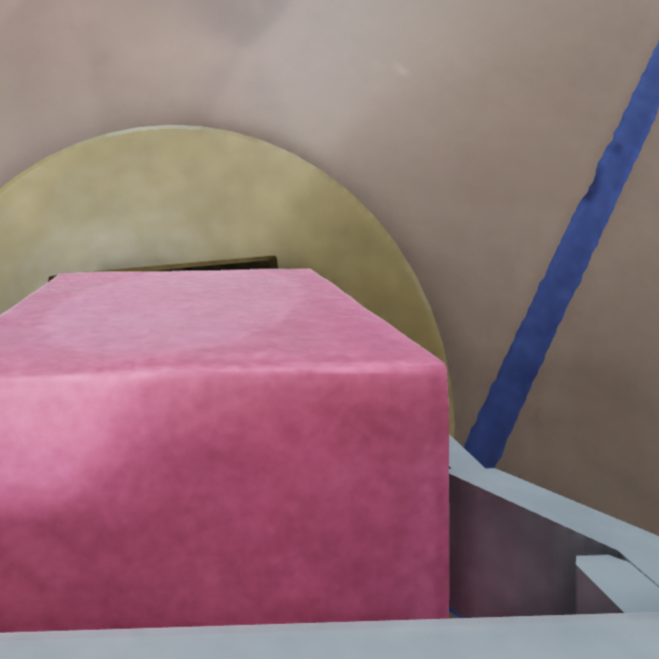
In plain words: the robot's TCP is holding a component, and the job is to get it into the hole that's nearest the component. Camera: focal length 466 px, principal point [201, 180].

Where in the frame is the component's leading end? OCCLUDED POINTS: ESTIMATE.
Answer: [186, 397]

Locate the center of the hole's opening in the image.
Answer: [170, 389]

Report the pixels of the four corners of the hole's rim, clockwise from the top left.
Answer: [46, 274], [276, 255], [309, 518], [46, 545]

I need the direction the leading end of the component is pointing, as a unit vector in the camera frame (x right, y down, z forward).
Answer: [-0.02, 0.01, 1.00]

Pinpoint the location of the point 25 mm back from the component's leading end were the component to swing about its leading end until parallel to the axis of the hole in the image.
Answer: [183, 423]

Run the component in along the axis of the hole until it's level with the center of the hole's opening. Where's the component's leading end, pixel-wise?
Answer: [187, 390]

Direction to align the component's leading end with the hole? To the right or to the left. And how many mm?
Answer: left, 4 mm

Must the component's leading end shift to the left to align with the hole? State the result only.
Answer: yes

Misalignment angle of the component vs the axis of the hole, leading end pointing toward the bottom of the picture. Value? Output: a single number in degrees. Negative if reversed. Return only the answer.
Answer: -15

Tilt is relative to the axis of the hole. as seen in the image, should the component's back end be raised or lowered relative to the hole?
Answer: it should be raised.

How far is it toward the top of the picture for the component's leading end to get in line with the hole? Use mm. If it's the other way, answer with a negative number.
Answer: 0

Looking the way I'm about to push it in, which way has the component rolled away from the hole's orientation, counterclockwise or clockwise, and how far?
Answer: Clockwise, 4°.

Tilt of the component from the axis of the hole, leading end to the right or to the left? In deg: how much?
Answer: left, 1°
